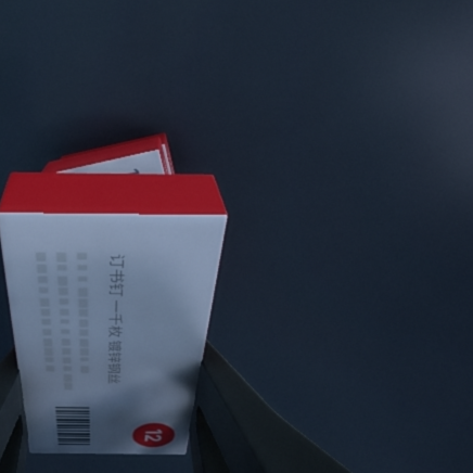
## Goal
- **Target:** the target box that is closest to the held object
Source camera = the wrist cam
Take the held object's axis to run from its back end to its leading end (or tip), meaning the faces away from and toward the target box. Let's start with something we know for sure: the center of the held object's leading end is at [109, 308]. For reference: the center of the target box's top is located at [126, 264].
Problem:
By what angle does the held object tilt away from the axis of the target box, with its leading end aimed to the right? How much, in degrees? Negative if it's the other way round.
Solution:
-7.9

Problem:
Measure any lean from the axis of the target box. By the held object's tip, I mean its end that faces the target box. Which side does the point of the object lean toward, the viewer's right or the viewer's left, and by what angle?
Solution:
The viewer's left, 7.9°

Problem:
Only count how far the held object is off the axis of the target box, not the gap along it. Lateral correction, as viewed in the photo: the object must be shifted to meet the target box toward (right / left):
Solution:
Right

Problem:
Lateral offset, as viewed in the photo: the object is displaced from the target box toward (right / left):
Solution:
Left

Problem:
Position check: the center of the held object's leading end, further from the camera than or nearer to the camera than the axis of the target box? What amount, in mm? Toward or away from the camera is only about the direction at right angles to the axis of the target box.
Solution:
13.9 mm nearer

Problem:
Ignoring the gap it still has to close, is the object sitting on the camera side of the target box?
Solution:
Yes

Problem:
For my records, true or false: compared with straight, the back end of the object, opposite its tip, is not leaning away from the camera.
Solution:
False

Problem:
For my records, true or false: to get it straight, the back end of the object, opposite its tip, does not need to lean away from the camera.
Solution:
True

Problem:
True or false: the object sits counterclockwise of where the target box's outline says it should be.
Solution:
False.

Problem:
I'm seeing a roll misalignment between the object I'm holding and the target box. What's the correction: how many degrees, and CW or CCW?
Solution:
16.5° CCW
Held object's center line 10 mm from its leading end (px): [109, 345]
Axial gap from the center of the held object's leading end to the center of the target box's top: 42.5 mm
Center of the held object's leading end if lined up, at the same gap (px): [110, 360]
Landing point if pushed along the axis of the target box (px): [126, 223]
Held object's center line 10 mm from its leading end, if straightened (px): [103, 338]
